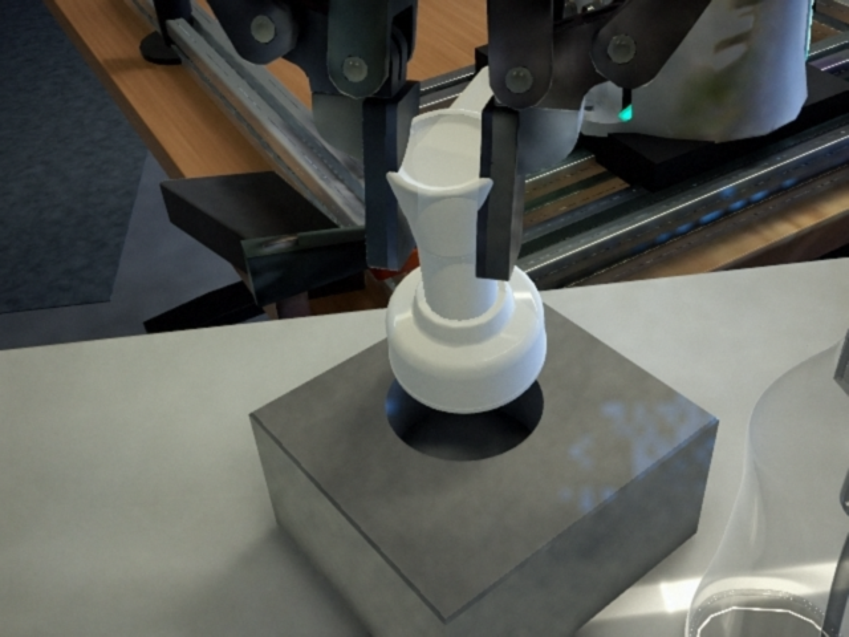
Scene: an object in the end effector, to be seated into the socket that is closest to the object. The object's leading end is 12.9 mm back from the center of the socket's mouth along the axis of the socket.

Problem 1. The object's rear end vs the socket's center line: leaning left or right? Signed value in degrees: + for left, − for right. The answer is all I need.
3
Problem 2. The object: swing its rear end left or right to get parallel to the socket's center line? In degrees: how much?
Right, 3°
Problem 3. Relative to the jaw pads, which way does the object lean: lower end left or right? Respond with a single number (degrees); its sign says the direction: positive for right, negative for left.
1
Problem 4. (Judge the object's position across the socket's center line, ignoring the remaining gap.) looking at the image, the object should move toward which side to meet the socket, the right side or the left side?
the left side
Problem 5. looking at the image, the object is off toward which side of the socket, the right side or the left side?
the right side
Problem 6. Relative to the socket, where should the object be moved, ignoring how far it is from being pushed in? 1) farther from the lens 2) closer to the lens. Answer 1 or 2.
2
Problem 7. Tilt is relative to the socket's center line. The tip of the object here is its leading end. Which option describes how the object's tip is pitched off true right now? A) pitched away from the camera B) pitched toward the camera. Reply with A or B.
A
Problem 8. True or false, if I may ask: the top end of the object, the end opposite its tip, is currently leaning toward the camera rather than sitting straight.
True
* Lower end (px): x=467, y=346
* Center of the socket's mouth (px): x=464, y=401
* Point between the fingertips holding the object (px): x=444, y=259
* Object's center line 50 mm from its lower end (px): x=451, y=216
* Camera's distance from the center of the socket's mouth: 25.4 cm
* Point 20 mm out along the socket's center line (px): x=461, y=345
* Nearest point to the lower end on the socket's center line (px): x=462, y=366
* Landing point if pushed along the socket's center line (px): x=468, y=381
